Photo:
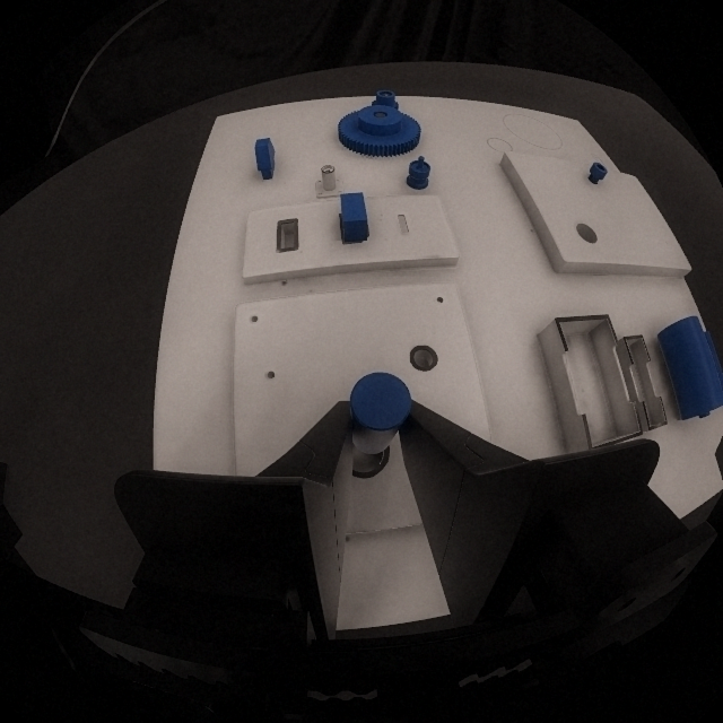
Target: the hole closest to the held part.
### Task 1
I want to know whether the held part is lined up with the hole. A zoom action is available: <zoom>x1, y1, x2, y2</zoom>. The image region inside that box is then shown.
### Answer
<zoom>320, 370, 440, 490</zoom>
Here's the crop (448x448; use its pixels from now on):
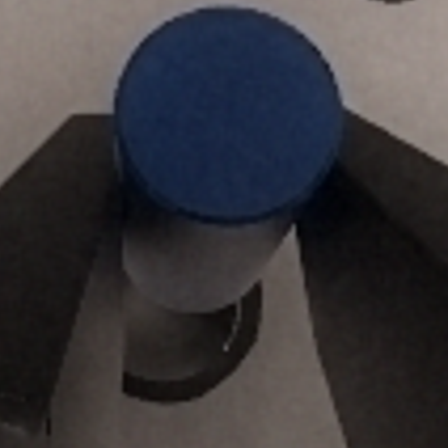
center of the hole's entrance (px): [163, 304]
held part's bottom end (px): [194, 239]
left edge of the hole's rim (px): [84, 303]
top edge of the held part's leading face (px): [193, 165]
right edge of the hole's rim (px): [241, 303]
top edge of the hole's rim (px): [163, 227]
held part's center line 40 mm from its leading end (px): [218, 145]
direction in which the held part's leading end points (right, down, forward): [-0.02, 0.38, 0.92]
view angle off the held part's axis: 11°
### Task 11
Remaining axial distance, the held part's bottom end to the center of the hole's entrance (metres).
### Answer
Unclear from nearly end-on: probably 0.000 to 0.010 m. A side view would settle it.
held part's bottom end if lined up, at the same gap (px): [163, 299]
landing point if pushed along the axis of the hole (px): [192, 245]
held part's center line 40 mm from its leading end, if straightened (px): [210, 167]
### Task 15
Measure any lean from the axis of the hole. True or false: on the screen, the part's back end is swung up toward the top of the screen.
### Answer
True
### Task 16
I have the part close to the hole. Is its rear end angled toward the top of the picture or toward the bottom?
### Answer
Top
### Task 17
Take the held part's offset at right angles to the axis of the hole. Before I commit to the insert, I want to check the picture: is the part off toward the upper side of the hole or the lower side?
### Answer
It's off toward the upper side in the picture.
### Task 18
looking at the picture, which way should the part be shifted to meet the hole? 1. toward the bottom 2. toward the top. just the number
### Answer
1
